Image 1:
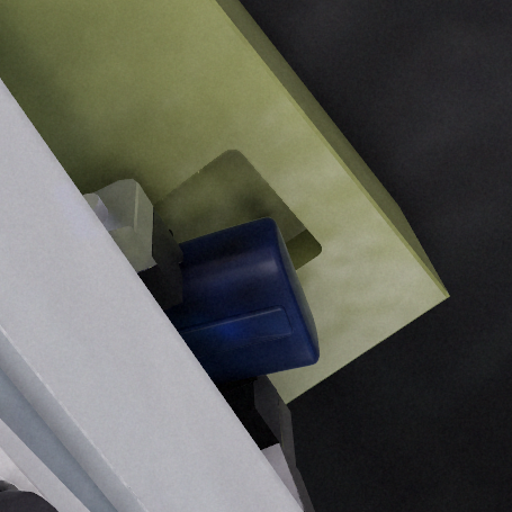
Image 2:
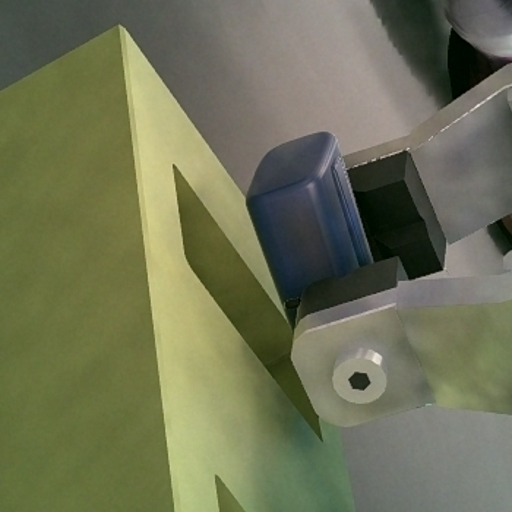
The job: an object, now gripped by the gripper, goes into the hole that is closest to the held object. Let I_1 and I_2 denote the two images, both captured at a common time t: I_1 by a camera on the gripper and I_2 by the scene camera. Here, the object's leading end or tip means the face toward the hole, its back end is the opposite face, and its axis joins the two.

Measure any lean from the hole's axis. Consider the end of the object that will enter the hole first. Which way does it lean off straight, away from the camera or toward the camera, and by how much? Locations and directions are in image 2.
Away from the camera, 3°

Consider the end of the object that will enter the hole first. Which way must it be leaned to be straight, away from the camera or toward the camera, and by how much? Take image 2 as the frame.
Toward the camera, 3°

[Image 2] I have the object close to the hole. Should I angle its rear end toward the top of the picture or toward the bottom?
Top
